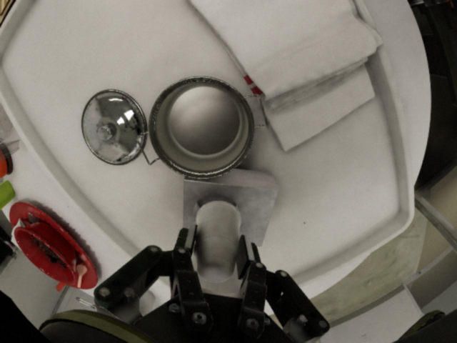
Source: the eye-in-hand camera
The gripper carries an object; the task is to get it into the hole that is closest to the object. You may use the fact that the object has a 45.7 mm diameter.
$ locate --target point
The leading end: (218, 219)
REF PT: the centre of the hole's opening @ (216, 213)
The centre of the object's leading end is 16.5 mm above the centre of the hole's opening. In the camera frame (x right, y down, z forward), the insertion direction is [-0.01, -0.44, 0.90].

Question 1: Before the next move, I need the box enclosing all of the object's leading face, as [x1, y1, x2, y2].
[196, 200, 241, 236]

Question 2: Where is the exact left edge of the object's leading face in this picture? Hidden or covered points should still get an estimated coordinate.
(196, 218)

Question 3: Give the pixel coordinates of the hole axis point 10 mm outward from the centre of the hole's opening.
(215, 219)

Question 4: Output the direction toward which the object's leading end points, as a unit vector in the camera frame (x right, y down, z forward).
[-0.01, -0.38, 0.92]

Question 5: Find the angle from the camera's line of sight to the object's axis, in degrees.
35.8°

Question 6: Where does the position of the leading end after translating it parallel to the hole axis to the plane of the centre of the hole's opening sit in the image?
(219, 210)

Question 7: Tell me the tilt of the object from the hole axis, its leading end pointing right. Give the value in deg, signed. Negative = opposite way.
-0.1

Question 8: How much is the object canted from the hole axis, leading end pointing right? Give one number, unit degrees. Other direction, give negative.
-0.1

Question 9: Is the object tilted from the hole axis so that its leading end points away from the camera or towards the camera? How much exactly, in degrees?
away, 3.7°

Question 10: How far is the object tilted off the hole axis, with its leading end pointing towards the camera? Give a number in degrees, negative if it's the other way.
-3.7

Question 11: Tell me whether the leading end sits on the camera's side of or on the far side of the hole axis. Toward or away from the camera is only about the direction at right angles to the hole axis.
camera's side

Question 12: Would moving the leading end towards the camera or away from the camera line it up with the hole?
away
